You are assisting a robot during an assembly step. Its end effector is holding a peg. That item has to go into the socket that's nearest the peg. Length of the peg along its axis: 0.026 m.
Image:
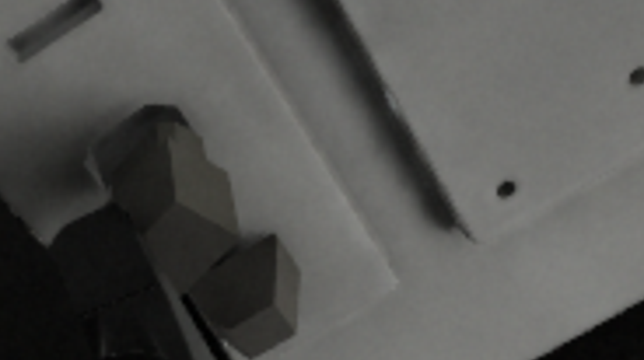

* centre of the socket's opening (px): (134, 142)
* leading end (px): (152, 159)
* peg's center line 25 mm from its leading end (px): (164, 260)
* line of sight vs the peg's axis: 37°
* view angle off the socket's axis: 34°
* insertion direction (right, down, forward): [-0.18, -0.58, 0.79]
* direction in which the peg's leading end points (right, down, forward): [-0.04, -0.65, 0.76]
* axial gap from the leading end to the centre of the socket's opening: 6.8 mm
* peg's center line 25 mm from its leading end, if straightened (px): (188, 249)
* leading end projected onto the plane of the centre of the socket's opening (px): (144, 138)
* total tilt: 9°
